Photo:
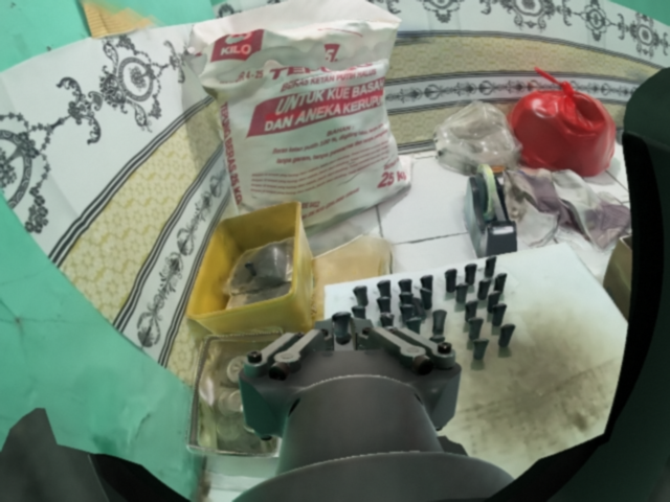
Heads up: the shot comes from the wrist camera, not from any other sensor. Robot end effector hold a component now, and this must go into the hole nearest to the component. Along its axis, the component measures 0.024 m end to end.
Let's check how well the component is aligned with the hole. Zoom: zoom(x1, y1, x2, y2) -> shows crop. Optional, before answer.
zoom(290, 280, 400, 390)
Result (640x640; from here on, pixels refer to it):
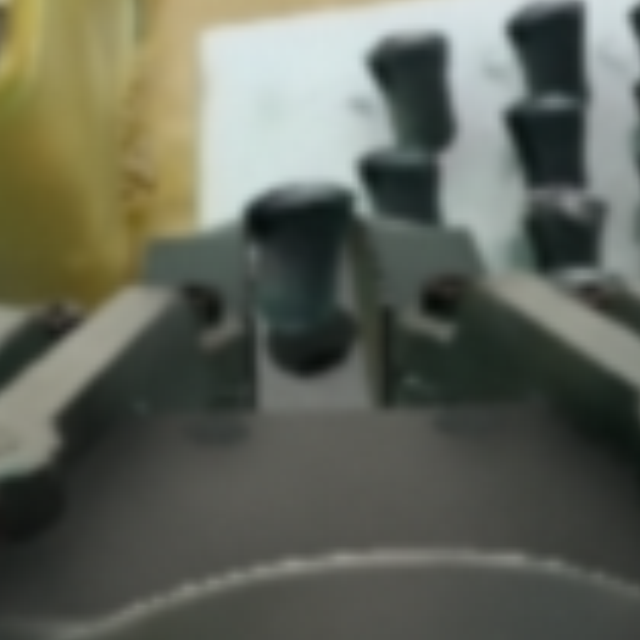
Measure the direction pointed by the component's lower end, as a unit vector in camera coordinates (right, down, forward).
[0.00, 0.74, 0.68]
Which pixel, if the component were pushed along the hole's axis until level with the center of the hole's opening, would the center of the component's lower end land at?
(325, 375)
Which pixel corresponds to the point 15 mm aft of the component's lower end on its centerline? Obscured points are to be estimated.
(298, 238)
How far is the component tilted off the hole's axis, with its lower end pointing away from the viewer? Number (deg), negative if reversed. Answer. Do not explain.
+4
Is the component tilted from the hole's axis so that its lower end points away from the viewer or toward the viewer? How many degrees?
4° away
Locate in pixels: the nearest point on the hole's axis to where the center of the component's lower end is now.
(282, 261)
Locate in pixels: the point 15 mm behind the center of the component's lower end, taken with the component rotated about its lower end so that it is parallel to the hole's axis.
(273, 240)
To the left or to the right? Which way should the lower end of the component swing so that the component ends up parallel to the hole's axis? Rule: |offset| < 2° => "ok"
Right
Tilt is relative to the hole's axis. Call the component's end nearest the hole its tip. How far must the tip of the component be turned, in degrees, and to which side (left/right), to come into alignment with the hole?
12 degrees, right
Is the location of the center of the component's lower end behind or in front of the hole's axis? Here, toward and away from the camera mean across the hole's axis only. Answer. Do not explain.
In front
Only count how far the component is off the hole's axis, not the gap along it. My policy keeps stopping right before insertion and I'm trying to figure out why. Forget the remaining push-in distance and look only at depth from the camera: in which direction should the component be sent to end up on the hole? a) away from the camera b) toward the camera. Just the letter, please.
a
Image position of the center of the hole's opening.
(311, 337)
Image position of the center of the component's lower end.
(296, 301)
